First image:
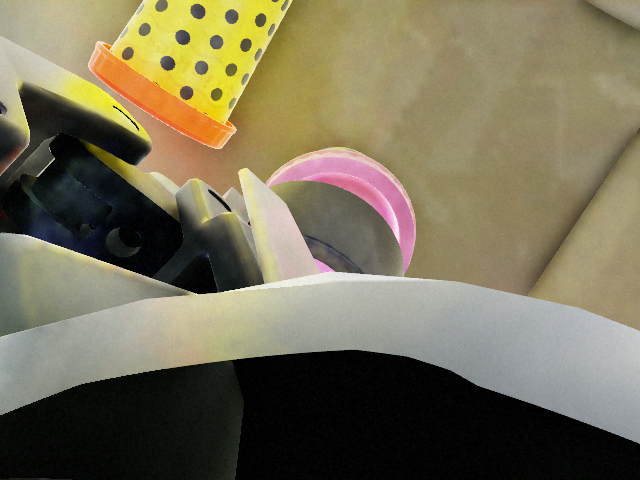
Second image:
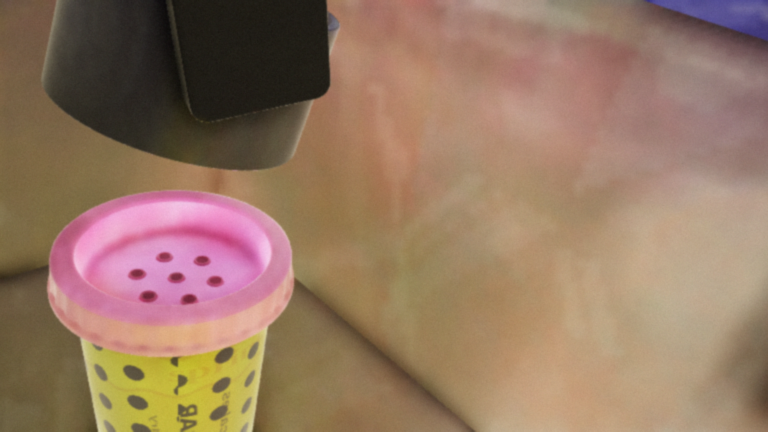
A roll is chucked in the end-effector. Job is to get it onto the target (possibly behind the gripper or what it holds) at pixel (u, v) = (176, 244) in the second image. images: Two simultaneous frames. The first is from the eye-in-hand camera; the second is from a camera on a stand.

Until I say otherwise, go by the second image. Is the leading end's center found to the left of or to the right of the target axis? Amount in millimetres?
right, 0.3 mm
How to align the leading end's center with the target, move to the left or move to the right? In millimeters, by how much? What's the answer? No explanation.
left, 0.3 mm
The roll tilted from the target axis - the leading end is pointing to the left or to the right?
left
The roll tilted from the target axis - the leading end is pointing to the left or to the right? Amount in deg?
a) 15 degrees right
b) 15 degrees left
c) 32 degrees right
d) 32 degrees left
b
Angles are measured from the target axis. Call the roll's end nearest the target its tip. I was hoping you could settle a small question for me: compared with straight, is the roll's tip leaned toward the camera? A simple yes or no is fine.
Yes
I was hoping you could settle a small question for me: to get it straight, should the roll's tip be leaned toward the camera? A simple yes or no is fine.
No
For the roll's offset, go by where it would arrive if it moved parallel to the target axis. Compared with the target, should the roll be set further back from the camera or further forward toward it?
Further back
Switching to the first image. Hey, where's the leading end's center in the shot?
[313, 262]
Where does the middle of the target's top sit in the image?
[331, 239]
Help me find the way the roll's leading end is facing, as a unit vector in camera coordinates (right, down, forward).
[0.24, -0.47, 0.85]
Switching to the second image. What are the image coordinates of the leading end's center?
[176, 112]
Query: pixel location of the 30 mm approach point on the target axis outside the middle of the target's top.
[174, 115]
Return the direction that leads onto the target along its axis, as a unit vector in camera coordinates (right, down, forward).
[-0.14, 0.85, 0.50]
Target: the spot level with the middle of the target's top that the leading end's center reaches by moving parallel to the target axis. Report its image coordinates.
[177, 258]
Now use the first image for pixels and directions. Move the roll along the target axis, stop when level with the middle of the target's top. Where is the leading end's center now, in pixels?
[321, 225]
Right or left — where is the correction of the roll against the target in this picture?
Right
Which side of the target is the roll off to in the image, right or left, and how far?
Left, 3.9 mm
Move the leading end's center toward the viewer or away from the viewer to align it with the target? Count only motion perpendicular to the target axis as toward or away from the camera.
away
